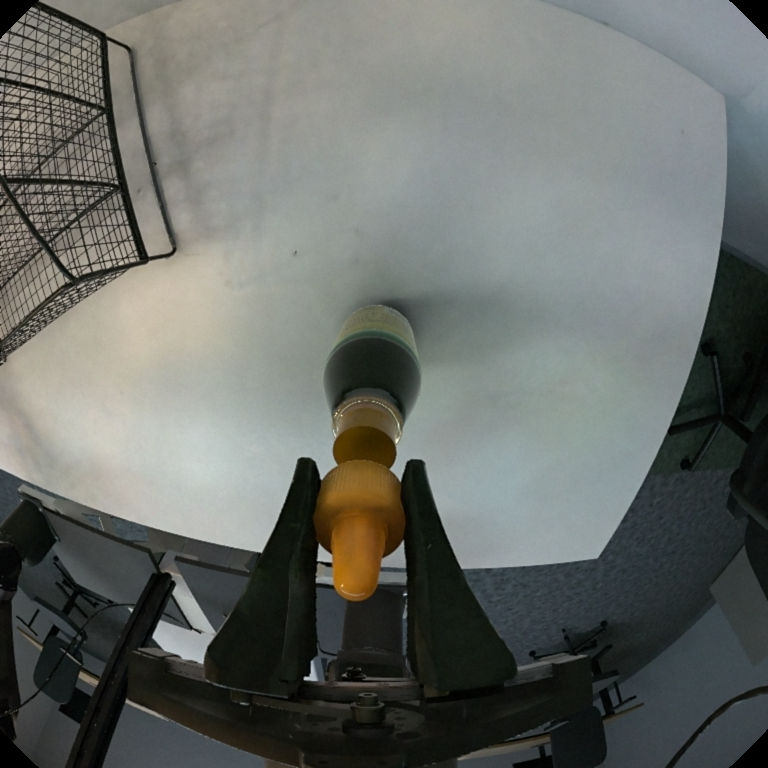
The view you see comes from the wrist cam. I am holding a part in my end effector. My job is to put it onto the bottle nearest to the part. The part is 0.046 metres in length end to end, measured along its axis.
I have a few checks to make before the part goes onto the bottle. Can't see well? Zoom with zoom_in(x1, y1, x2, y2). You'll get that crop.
zoom_in(200, 330, 540, 670)
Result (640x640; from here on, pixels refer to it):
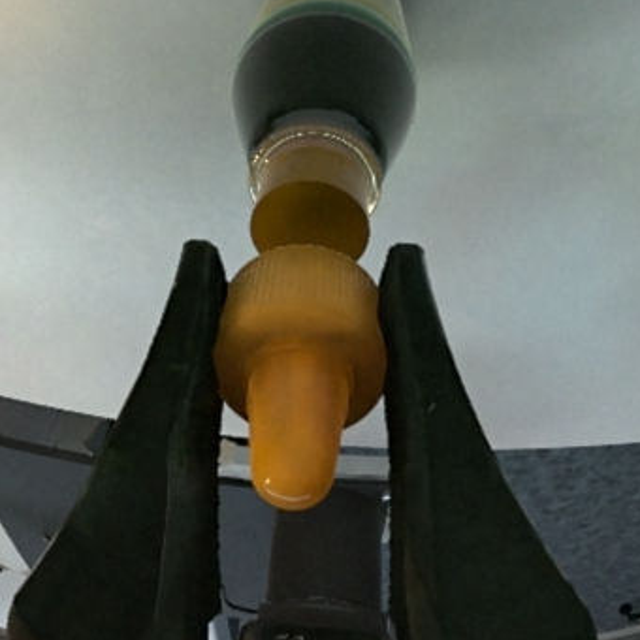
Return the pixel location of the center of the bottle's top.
(309, 232)
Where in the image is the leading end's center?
(303, 314)
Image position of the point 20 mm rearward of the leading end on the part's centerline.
(298, 379)
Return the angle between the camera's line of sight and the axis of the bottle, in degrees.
36
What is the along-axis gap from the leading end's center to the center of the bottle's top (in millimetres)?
18.7
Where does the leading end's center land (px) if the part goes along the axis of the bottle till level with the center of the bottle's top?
(309, 255)
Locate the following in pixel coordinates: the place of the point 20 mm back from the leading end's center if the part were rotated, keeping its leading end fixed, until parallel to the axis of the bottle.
(296, 393)
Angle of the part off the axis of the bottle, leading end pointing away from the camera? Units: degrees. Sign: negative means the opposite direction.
10
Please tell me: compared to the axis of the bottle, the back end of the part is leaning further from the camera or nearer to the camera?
nearer
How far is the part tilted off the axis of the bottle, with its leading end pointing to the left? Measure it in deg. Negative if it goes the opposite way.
1
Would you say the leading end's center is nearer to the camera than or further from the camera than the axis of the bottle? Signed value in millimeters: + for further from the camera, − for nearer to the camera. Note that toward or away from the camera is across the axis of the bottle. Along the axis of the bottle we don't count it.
6.1
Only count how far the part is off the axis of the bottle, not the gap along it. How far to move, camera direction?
6.1 mm toward the camera.
